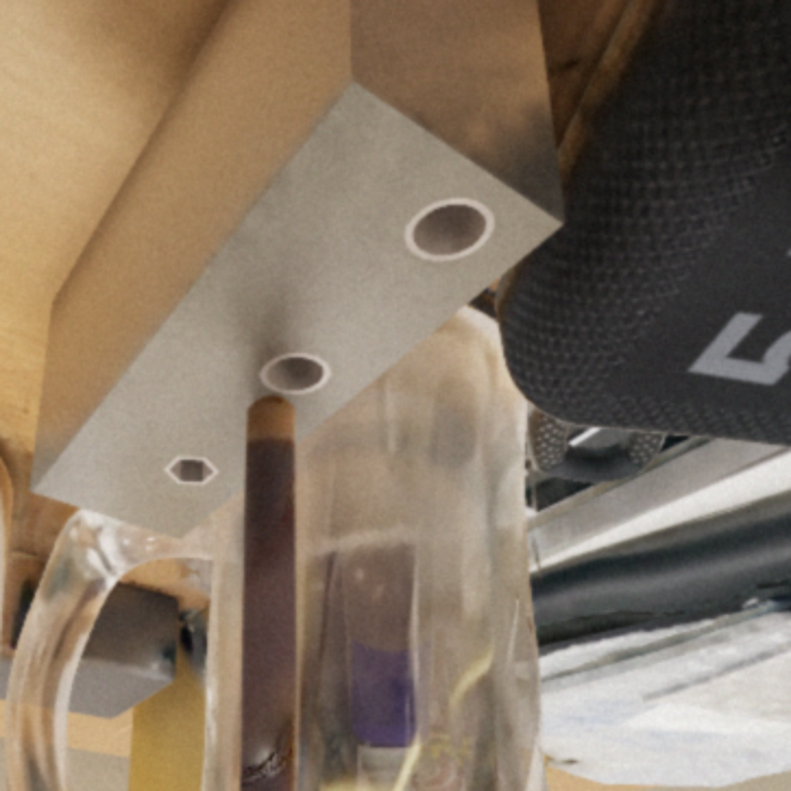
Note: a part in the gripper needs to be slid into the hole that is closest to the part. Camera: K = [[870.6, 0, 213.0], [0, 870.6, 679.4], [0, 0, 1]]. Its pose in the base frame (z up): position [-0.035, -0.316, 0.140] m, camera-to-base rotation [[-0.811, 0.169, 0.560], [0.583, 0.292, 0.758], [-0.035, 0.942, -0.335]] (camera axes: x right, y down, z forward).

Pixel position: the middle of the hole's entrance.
(295, 374)

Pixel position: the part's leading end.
(271, 406)

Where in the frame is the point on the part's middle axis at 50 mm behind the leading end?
(267, 688)

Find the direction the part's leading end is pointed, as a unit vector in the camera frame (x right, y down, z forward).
[0.04, -0.92, 0.39]

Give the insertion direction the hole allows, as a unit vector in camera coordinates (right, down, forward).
[0.04, -0.94, 0.33]

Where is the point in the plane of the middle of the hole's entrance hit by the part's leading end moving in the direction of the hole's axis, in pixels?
(271, 396)

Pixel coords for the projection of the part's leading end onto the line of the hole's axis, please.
(295, 384)

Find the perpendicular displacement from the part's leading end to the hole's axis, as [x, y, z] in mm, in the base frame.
[-6.1, -2.6, 0.0]

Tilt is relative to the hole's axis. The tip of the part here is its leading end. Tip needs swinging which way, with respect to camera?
Toward the camera.

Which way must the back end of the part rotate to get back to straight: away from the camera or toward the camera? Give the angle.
Away from the camera, 3.1°

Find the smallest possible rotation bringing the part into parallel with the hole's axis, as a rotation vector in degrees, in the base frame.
[-3, 2, 0]

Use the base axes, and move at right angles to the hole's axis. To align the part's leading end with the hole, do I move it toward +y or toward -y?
-y

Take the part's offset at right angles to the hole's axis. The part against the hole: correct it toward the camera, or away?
toward the camera

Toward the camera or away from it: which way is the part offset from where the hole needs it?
Away

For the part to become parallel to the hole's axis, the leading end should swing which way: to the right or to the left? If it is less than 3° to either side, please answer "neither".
neither

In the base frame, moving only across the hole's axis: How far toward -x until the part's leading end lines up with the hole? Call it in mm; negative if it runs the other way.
6.1
